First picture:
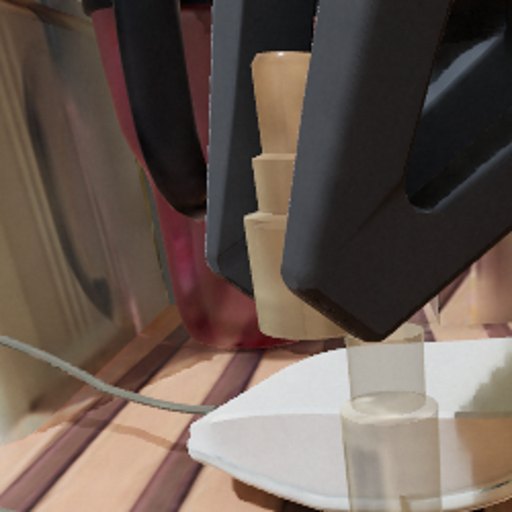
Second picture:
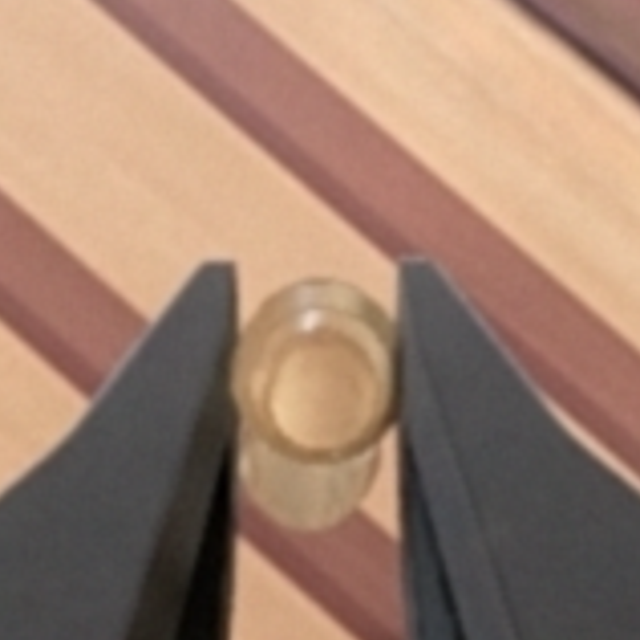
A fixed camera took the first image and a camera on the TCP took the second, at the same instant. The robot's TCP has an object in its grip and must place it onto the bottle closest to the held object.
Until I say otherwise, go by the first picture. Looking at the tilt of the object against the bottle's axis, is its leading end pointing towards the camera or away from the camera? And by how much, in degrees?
1° towards
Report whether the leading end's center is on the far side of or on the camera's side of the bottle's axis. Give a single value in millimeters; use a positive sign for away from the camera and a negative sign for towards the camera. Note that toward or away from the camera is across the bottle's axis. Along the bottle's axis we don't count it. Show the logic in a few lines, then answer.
Leading end at (317, 325), bottle at (384, 330)
Gap along the axis ≈ 2.3 mm
Pushed straight on, it lands at (319, 344)
Its miss has a component of 10.1 px towards the camera
Scale that way ≈ 2.0 px/mm
Offset = 10.1 / 2.0 = 5.0 mm
So: -5.0
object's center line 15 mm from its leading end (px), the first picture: (303, 196)
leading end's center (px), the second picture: (319, 358)
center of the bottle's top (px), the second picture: (308, 469)
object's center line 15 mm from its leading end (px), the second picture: (320, 375)
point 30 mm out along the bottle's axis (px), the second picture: (299, 541)
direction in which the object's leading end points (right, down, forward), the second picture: [-0.03, 0.11, 0.99]
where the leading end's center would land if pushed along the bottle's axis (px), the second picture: (320, 356)
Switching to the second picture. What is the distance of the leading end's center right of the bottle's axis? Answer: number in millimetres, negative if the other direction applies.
1.0
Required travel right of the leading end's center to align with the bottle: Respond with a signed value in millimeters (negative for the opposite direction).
-1.0
